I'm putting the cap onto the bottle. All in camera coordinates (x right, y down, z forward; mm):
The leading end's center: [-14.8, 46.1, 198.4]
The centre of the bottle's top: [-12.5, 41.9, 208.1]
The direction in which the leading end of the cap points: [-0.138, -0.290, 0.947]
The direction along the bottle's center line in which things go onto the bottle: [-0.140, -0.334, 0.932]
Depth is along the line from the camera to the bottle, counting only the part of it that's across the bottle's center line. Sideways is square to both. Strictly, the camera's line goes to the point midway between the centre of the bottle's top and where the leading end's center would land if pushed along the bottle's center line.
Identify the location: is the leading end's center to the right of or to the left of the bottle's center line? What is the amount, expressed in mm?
3.8 mm left

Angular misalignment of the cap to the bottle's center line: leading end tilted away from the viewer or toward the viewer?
Away

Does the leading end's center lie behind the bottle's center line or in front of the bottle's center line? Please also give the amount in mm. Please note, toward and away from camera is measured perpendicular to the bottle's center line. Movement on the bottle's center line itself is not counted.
0.3 mm behind
